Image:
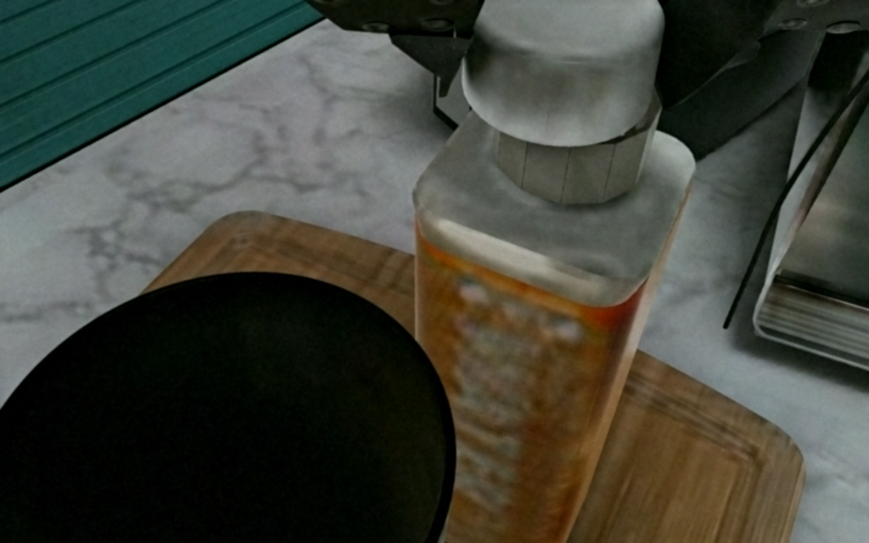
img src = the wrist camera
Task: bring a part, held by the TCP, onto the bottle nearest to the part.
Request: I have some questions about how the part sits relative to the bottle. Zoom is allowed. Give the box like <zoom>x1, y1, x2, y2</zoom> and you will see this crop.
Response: <zoom>420, 0, 750, 330</zoom>
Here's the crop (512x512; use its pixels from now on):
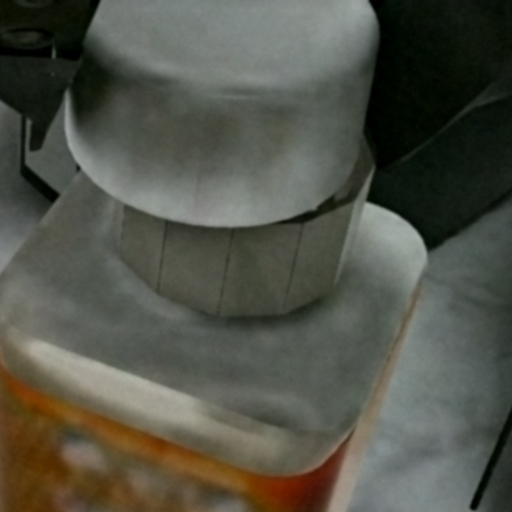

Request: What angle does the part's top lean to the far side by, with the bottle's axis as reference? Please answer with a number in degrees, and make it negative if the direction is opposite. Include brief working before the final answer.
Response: Bottom at (209, 138)
20 mm back along its center line: (228, 14)
If it were straight, that would be at (228, 14)
The difference has a component of 0.4 px to the near side
At about 3.9 px/mm, that's 0.4 / 3.9 = 0.1 mm
Its top leans asin(0.1 / 20) = 0° that way
Final answer: 0

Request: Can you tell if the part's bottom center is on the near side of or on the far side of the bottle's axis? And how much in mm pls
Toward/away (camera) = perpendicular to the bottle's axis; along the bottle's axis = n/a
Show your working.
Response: Bottom at (209, 138), bottle at (246, 146)
Gap along the axis ≈ 1.9 mm
Pushed straight on, it lands at (208, 149)
Its miss has a component of 8.1 px to the near side
Scale that way ≈ 4.03 px/mm
Offset = 8.1 / 4.03 = 2.0 mm
Final answer: near side, 2.0 mm

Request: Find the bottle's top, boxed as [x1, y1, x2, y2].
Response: [122, 77, 373, 225]

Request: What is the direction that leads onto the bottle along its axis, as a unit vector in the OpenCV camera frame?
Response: [-0.02, 0.68, 0.74]

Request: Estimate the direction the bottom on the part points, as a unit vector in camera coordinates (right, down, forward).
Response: [-0.02, 0.67, 0.74]

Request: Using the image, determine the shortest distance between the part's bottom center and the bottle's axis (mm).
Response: 5.8 mm
